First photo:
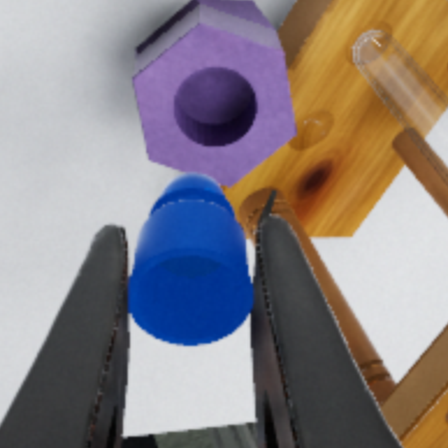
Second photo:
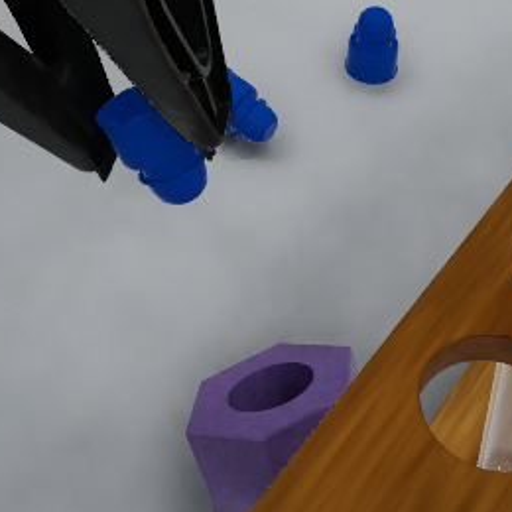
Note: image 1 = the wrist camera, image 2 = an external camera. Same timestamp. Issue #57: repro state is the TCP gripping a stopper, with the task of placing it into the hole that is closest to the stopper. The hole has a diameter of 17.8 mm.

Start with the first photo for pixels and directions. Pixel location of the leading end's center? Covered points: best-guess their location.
(192, 192)
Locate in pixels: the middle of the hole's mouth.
(215, 107)
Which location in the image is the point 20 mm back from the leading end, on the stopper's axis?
(190, 298)
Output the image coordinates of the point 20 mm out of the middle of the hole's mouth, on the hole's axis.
(217, 148)
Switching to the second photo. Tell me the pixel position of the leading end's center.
(186, 194)
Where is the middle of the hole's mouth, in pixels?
(270, 386)
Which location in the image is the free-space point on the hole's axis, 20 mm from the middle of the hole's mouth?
(239, 298)
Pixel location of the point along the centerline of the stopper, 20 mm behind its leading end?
(140, 100)
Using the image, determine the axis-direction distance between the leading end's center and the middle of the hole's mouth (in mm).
41.3 mm
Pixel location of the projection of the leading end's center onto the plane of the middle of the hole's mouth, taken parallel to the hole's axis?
(254, 381)
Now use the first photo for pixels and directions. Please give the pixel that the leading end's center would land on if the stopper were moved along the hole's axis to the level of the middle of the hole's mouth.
(194, 94)
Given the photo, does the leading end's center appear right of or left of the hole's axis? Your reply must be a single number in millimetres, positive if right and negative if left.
-4.4
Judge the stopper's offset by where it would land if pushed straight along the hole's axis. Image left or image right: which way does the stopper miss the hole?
Image left
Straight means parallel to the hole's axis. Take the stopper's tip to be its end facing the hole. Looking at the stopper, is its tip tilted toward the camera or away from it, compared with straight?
toward
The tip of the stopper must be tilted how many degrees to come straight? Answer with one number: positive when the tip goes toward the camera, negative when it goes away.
-12°
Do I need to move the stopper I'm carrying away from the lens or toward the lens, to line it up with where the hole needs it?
I need to move it away from the lens.
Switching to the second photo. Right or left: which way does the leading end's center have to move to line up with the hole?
right
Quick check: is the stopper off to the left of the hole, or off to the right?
It's off to the left.
